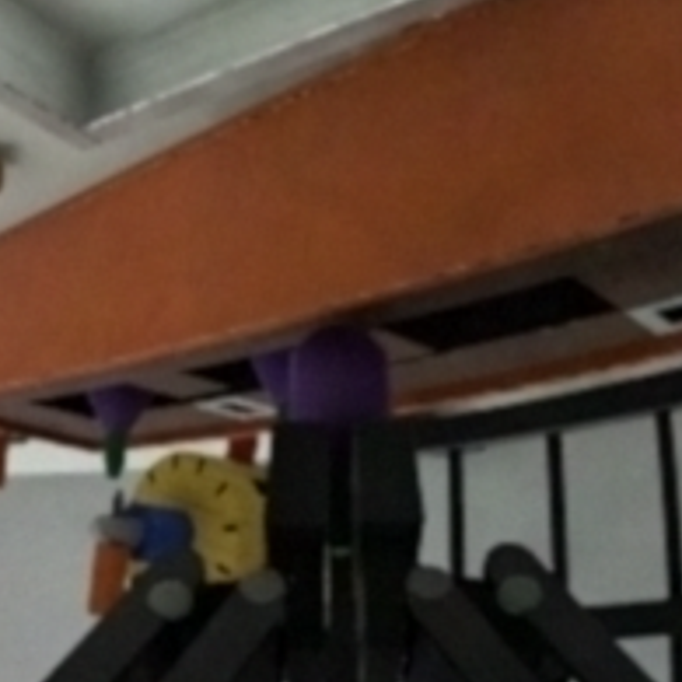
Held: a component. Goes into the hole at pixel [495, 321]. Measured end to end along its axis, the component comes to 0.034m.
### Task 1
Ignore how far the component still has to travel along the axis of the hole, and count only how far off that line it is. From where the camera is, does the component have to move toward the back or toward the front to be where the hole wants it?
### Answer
back

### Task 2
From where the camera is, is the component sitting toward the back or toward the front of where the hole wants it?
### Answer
front

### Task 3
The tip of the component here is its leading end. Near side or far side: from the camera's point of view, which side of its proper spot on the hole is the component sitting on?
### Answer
Near side

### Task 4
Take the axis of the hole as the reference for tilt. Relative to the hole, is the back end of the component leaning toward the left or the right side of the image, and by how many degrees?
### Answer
Toward the right side, 2 degrees

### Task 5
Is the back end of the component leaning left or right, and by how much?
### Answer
Right, 2°

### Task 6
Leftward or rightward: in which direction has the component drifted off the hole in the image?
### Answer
Leftward

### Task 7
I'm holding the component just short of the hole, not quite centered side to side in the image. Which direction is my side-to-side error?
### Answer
Leftward.

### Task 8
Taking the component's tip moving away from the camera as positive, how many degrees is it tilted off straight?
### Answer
12°
